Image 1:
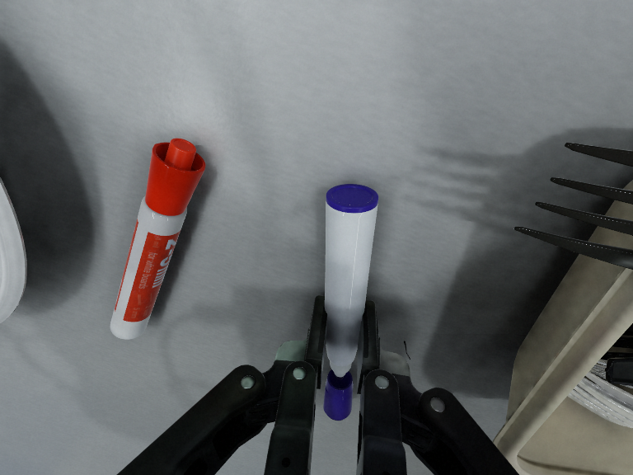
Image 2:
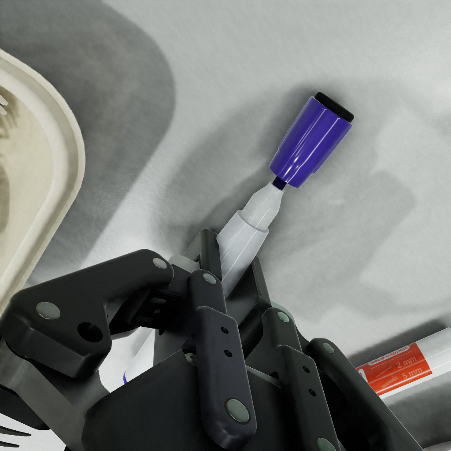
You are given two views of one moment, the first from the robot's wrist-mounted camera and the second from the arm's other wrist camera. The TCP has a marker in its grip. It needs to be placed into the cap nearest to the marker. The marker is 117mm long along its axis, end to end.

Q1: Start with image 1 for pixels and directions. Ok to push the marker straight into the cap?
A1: Yes. It's lined up and straight, so guide it straight in.
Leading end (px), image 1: [340, 377]
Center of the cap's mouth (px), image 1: [339, 378]
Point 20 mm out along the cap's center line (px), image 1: [341, 356]
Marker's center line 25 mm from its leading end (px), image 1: [342, 351]
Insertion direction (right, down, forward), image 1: [-0.01, 0.84, 0.55]
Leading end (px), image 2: [283, 176]
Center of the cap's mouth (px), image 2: [284, 176]
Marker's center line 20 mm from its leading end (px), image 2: [255, 218]
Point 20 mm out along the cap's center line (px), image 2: [255, 217]
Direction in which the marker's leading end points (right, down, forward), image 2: [0.53, -0.79, -0.32]
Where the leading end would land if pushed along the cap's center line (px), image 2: [283, 176]
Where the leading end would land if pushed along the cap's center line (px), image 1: [340, 378]
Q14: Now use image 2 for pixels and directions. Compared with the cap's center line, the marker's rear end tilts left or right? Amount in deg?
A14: Right, 1 degree
